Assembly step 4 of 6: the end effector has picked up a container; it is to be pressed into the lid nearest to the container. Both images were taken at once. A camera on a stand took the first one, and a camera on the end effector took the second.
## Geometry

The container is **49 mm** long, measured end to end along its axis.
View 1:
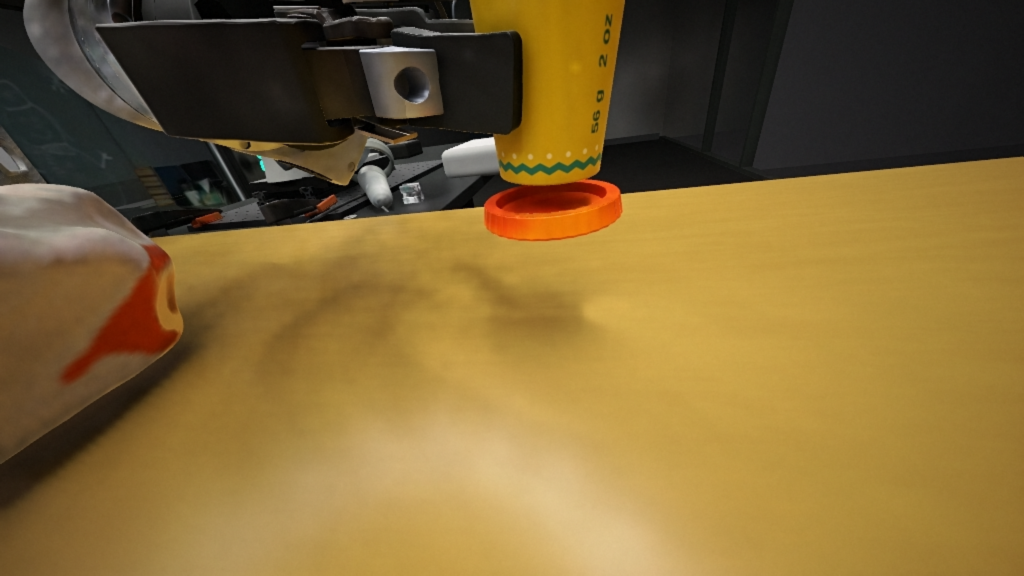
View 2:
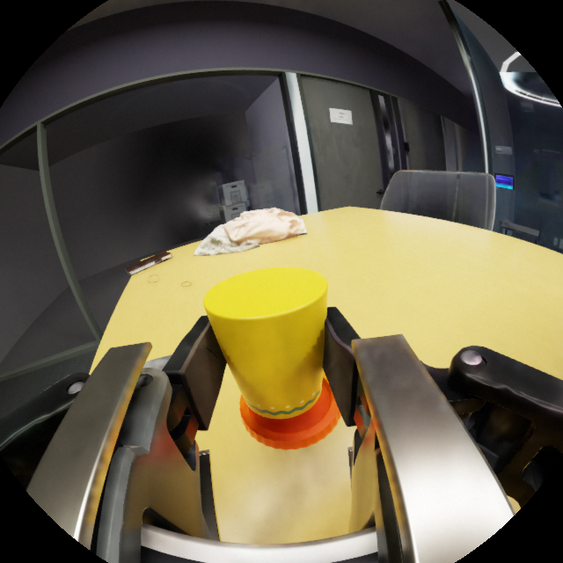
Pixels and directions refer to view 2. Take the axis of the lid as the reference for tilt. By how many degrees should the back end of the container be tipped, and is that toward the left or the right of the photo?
2°, toward the left.

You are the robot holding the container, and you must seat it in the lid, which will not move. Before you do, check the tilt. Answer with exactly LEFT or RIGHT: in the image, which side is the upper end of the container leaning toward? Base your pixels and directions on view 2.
RIGHT

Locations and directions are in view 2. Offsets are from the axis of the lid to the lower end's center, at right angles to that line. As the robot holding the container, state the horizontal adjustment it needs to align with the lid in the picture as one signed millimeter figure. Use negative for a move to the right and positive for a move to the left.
-2.2 mm

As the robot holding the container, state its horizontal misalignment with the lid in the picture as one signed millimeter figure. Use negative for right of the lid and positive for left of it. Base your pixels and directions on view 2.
+2.2 mm

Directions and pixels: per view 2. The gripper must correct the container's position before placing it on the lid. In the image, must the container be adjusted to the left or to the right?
To the right

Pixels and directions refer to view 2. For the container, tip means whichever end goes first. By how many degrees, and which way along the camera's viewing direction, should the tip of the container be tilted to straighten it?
4° away from the camera

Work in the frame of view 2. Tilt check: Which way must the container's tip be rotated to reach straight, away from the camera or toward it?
The tip must be rotated 4° away from the camera.

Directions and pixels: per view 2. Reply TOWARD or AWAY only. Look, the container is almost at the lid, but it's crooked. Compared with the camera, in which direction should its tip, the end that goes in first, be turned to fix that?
AWAY
